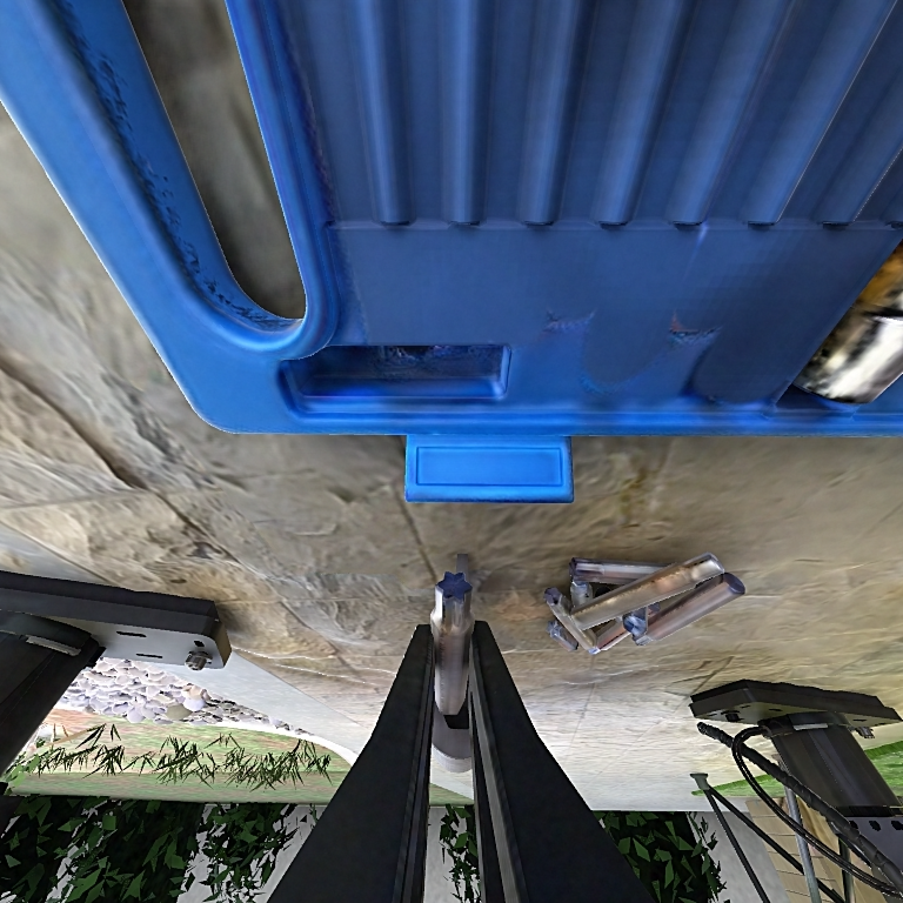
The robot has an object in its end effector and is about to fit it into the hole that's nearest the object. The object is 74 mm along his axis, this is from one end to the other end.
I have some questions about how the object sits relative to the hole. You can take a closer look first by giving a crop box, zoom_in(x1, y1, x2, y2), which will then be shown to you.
zoom_in(380, 630, 500, 750)
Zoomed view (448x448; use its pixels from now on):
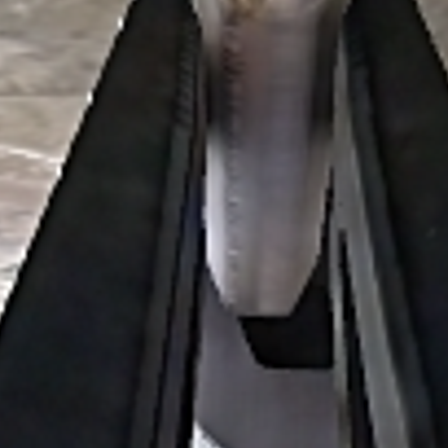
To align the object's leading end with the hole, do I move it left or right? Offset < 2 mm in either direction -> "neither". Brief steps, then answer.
Leading end at [261, 255], hole at [296, 285]
Gap along the axis ≈ 1.3 mm
Pushed straight in, it lands at [261, 259]
Its miss has a component of 35.3 px left
Scale that way ≈ 10.41 px/mm
Offset = 35.3 / 10.41 = 3.4 mm
=> Right
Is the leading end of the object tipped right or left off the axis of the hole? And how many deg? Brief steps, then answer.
Leading end at [261, 255]
50 mm back along its center line: [270, 19]
If it were straight, that would be at [257, 70]
The difference has a component of 12.9 px right
At about 14.3 px/mm, that's 12.9 / 14.3 = 0.9 mm
Its rear end leans asin(0.9 / 50) = 1° that way, so its leading end points left
=> Left, 1°
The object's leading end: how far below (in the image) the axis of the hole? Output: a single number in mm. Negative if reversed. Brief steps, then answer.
Leading end at [261, 255], hole at [296, 285]
Gap along the axis ≈ 1.3 mm
Pushed straight in, it lands at [261, 259]
Its miss has a component of 26.7 px up in the image
Scale that way ≈ 12.95 px/mm
Offset = 26.7 / 12.95 = 2.1 mm
=> -2.1
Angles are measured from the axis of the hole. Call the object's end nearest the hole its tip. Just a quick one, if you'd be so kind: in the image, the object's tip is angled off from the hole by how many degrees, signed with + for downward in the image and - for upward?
+4°
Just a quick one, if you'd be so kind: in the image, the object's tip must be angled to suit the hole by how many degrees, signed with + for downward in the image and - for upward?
-4°
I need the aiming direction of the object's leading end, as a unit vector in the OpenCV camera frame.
[-0.02, 0.80, 0.60]
